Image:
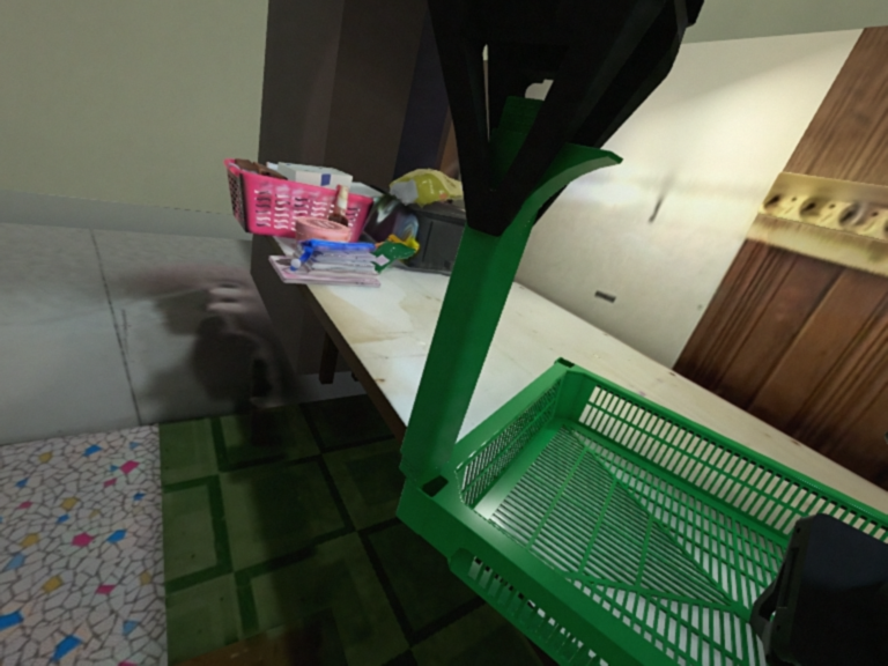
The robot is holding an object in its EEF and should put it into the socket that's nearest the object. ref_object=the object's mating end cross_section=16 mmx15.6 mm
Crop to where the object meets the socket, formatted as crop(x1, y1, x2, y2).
crop(340, 390, 480, 530)
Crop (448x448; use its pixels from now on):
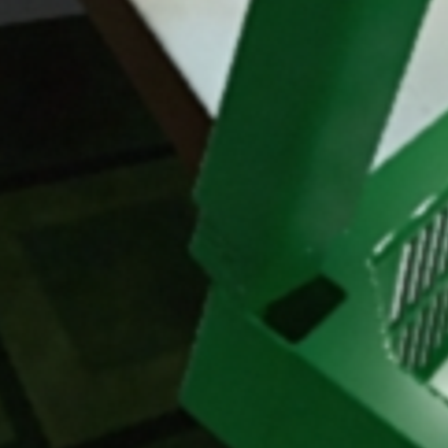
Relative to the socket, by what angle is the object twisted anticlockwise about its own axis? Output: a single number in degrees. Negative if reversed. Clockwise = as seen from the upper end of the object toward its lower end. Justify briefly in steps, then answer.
Across its lower end, its midline runs from (221, 232) to (283, 296)
Matched to the socket, that would run from (215, 236) to (288, 292)
So it's rolled about 10° clockwise
Answer: -10
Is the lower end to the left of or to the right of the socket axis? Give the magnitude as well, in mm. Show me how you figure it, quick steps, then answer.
Lower end at (251, 263), socket at (284, 291)
Gap along the axis ≈ 4.8 mm
Pushed straight in, it lands at (244, 285)
Its miss has a component of 39.6 px to the left
Scale that way ≈ 6.1 px/mm
Offset = 39.6 / 6.1 = 6.5 mm
Answer: left, 6.5 mm
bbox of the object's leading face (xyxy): [185, 216, 317, 316]
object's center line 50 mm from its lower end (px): (332, 9)
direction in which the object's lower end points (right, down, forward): [-0.26, 0.88, 0.38]
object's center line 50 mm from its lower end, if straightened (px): (330, 9)
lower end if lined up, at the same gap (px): (291, 269)
